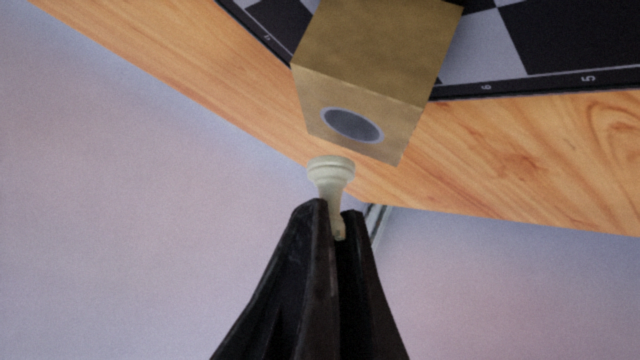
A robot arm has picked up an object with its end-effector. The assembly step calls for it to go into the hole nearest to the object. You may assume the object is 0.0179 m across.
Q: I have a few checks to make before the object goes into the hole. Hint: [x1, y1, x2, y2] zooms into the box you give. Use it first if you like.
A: [260, 60, 420, 220]
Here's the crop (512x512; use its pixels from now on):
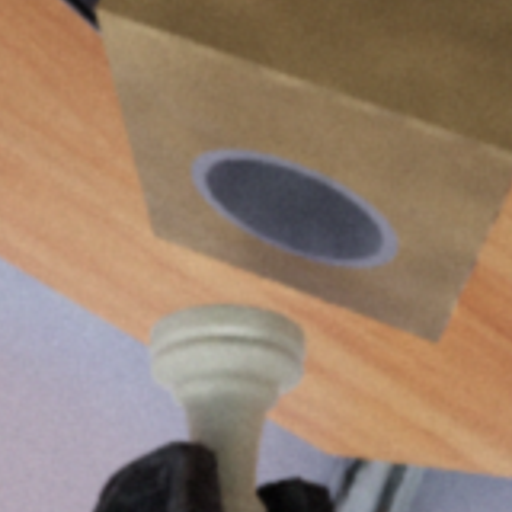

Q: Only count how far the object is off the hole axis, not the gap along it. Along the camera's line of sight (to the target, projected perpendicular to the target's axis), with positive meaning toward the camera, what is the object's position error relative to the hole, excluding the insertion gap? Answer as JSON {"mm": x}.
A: {"mm": -5.8}

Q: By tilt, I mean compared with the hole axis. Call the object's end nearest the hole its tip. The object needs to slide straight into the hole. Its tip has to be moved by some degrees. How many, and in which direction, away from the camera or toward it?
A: 9 degrees, toward the camera.
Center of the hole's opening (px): (292, 212)
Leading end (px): (228, 334)
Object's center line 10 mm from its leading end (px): (225, 417)
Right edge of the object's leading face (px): (304, 341)
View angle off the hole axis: 68°
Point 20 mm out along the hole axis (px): (223, 370)
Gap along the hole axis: 14.5 mm
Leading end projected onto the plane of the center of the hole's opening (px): (275, 225)
